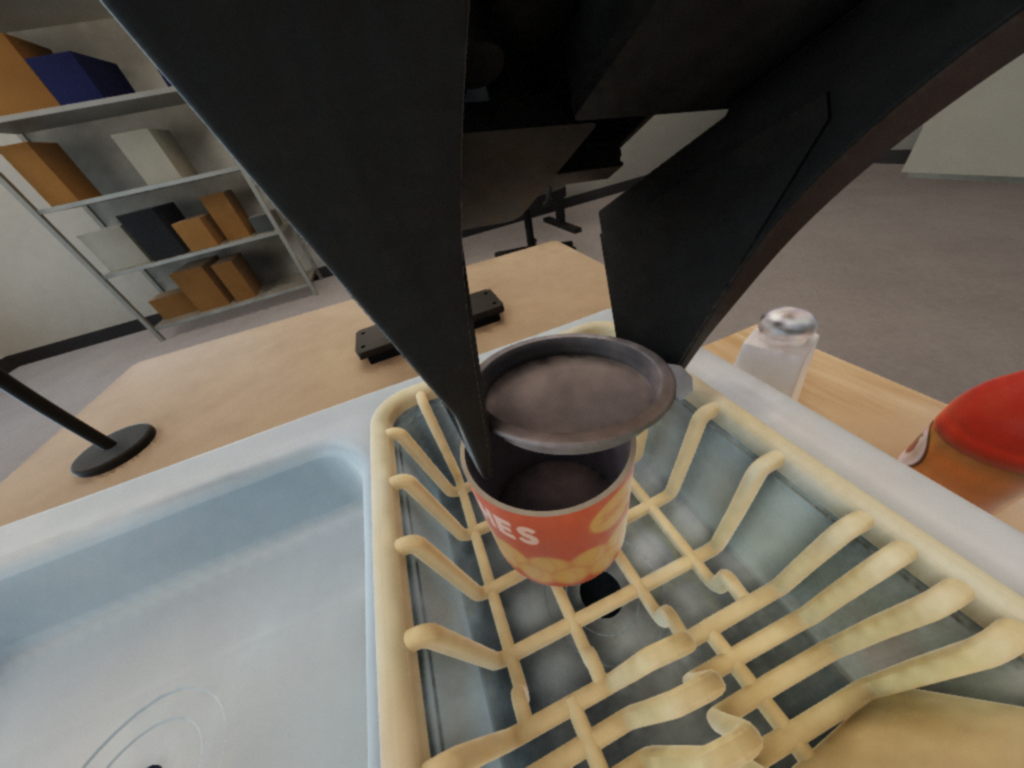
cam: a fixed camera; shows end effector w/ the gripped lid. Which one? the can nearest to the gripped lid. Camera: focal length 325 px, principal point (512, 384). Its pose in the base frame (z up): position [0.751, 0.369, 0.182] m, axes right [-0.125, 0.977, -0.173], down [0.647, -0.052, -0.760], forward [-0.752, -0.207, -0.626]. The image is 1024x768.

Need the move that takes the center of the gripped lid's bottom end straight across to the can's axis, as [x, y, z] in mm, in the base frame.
[6.4, -8.6, 0.0]
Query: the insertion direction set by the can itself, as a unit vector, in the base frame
[0.00, 0.00, -1.00]
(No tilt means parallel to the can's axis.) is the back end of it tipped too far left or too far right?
right
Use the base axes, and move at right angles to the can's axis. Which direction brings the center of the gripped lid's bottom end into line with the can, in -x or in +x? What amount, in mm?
+x, 6.4 mm
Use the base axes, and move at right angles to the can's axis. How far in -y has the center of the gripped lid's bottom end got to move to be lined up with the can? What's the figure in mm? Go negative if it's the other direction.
8.6
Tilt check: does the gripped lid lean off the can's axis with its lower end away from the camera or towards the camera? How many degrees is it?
Towards, 7.4°
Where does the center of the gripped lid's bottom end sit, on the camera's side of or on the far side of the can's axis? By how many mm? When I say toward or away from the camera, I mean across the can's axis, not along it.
Far side, 5.4 mm
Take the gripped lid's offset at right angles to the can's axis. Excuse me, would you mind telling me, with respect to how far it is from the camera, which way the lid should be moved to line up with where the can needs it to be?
Nearer the camera
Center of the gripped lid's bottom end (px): (565, 395)
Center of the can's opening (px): (544, 435)
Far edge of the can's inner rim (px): (539, 383)
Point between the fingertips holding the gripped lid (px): (572, 438)
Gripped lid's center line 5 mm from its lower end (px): (565, 382)
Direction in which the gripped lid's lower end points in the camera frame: [0.13, 0.84, 0.53]
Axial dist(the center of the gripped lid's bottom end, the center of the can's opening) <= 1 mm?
No
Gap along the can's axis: 13.3 mm
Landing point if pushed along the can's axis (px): (568, 421)
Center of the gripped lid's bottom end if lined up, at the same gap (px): (540, 409)
